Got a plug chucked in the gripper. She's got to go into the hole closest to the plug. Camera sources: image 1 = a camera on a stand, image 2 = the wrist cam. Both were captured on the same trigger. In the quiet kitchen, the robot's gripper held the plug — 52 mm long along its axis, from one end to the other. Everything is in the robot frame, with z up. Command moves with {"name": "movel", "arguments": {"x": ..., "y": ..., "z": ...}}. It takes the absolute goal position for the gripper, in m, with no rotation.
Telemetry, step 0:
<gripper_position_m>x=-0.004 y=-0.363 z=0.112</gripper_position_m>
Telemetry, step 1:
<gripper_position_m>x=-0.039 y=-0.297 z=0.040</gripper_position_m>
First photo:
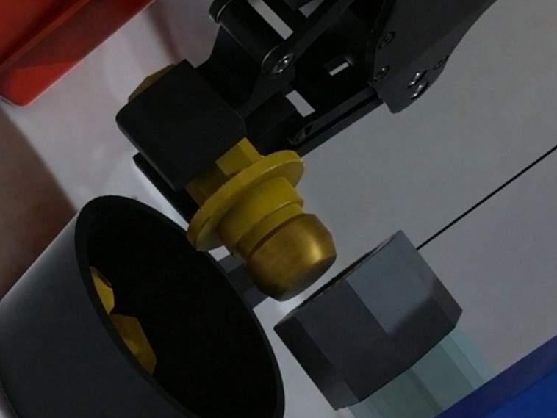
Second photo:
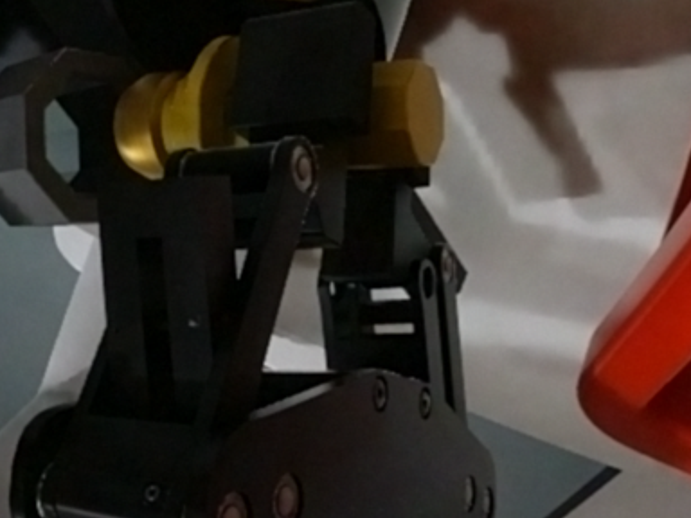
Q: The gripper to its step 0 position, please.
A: {"name": "movel", "arguments": {"x": -0.004, "y": -0.363, "z": 0.112}}
